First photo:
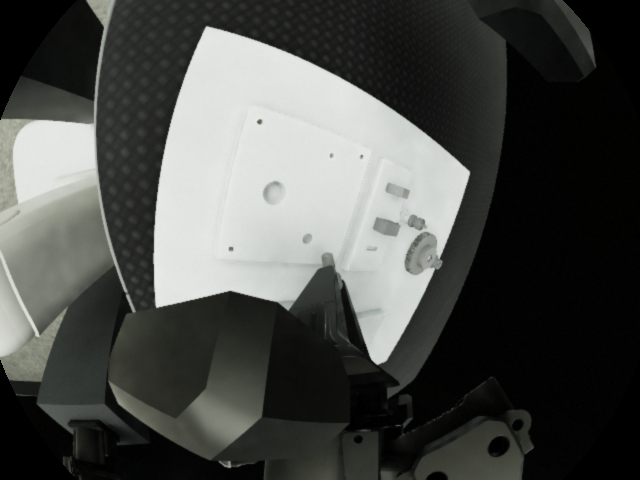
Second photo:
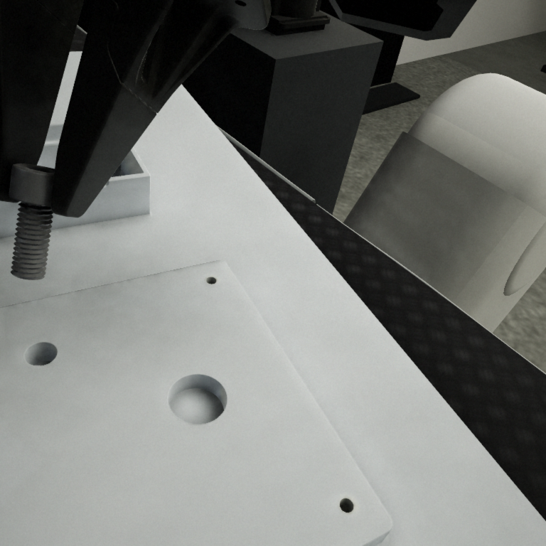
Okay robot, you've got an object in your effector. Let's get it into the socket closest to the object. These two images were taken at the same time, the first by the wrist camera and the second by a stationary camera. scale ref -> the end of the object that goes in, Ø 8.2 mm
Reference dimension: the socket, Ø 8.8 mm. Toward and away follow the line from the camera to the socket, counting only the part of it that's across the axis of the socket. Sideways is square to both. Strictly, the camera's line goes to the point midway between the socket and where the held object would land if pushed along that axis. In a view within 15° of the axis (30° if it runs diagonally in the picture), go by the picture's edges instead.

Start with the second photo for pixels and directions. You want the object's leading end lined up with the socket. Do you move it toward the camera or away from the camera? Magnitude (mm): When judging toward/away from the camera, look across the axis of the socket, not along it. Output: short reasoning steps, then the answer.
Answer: The second photo: leading end at x=28, y=275, socket at x=40, y=353
The first photo: leading end at x=327, y=256, socket at x=307, y=238
Let g be the gap along the axis, d the offset away from the second photo's camera, and s the offset to the right in the second photo
s ≈ 0.8 mm
In the second photo it looks 20.7 mm out along the axis: 0.64 g + 0.77 d = 20.7
In the first photo it looks 0.7 mm across the axis (down is positive): 0.9 d + 0.44 s = 0.7
Solving: g = 31.9 mm, d = 0.4 mm
Answer: Toward, 0.4 mm
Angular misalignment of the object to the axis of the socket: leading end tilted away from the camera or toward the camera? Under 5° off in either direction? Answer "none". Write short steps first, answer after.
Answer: If it were straight, the object would be seen about 48° from end-on
It's seen about 72° from end-on
Its rear end leans 72 - 48 = 24° away from the camera, so its leading end points toward the camera
Answer: Toward
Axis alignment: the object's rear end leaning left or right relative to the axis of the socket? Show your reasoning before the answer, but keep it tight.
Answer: Leading end at x=28, y=275
20 mm back along its center line: x=37, y=200
If it were straight, that would be at x=15, y=213
The difference has a component of 24.6 px right
At about 4.48 px/mm, that's 24.6 / 4.48 = 5.5 mm
Its rear end leans asin(5.5 / 20) = 16° that way, so its leading end points left
Answer: Right
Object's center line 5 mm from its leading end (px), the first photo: x=328, y=261
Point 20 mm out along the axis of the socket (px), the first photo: x=319, y=248
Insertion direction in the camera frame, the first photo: [-0.50, -0.38, 0.77]
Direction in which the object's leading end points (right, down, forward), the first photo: [-0.11, -0.65, 0.75]
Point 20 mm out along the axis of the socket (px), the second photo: x=31, y=307
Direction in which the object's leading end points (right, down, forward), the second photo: [-0.23, 0.94, 0.24]
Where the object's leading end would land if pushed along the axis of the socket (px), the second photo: x=43, y=351
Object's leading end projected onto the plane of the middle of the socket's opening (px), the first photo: x=306, y=239
